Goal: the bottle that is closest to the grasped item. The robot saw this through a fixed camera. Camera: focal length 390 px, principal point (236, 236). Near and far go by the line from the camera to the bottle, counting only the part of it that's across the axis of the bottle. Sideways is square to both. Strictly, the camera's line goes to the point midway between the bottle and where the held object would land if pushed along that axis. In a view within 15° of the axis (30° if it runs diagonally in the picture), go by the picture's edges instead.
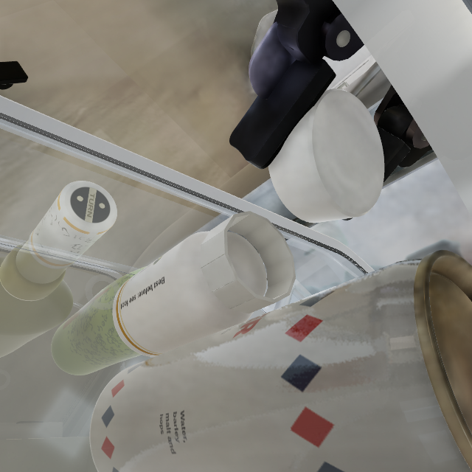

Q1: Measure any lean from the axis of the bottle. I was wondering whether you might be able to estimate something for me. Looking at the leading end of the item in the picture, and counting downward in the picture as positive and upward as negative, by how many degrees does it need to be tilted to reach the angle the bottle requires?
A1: +16°

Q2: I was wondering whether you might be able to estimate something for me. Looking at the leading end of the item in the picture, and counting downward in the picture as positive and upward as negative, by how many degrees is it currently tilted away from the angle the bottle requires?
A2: -16°

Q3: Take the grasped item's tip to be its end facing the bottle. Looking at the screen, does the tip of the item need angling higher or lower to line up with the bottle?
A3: Lower

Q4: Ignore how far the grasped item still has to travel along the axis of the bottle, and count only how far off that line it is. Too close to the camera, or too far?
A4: Too far.

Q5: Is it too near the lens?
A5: No

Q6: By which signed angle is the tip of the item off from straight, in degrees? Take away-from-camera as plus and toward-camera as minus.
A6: +11°

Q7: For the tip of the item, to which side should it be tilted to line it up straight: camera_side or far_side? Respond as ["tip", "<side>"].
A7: ["tip", "camera_side"]

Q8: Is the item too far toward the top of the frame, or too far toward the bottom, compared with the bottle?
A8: Too far toward the top

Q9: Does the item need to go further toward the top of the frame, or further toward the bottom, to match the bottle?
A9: Further toward the bottom
